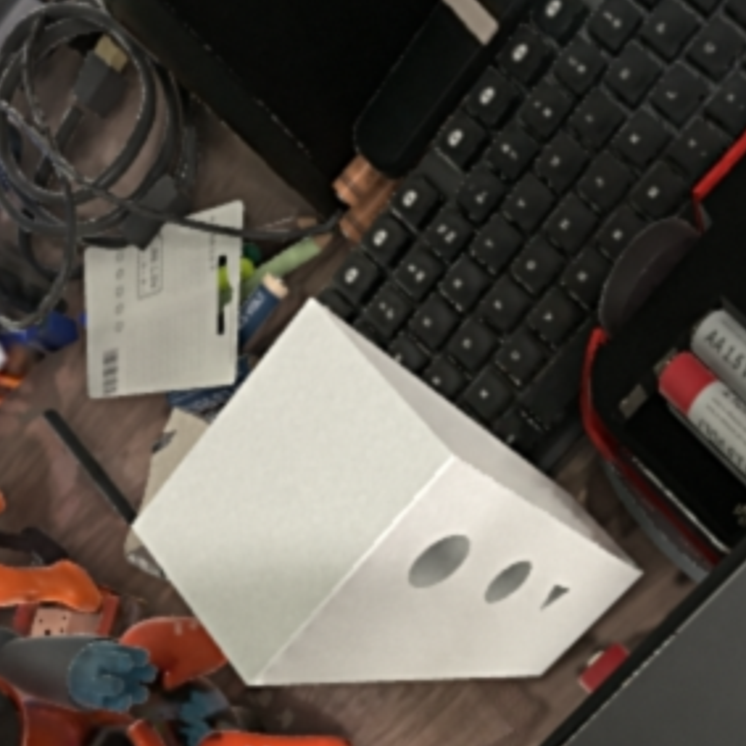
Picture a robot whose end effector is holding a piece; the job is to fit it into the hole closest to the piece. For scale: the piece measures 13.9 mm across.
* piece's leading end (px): (594,657)
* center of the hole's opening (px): (508,582)
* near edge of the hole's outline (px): (500,573)
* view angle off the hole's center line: 67°
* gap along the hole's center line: 31.8 mm
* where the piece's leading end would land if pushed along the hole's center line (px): (515,568)
